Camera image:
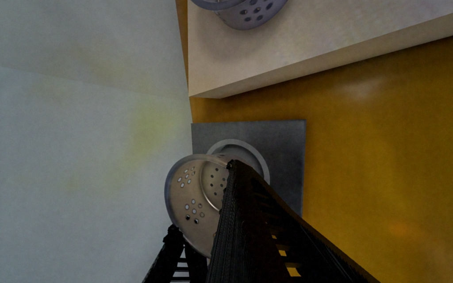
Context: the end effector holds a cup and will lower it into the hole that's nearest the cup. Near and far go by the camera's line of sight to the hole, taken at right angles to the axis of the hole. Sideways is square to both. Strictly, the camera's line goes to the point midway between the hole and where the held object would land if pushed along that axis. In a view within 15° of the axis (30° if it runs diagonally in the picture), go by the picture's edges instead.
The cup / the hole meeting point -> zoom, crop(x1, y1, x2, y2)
crop(180, 100, 320, 240)
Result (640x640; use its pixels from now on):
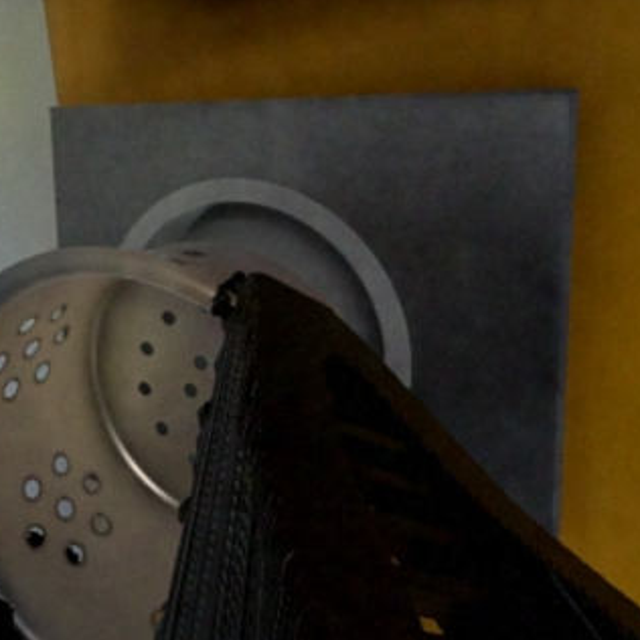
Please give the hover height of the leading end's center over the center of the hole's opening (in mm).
28.5
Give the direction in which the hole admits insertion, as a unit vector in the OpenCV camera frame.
[0.45, -0.12, 0.89]
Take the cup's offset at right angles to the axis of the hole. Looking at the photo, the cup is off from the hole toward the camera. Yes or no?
Yes
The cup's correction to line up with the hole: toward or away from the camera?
Away
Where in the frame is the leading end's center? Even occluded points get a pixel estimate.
(221, 390)
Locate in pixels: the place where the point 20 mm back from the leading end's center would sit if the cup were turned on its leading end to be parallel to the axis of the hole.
(168, 439)
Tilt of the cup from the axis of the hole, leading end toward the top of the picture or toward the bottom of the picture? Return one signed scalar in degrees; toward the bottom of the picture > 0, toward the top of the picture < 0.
-3.4
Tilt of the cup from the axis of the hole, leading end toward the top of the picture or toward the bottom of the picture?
Up
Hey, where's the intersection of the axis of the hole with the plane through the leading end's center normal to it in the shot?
(181, 390)
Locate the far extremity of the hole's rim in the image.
(157, 415)
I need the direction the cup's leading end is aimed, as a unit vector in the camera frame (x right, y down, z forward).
[0.41, -0.17, 0.90]
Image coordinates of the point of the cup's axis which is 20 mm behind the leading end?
(173, 445)
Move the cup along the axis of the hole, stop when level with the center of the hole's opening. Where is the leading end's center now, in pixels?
(275, 340)
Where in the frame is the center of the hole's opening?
(240, 341)
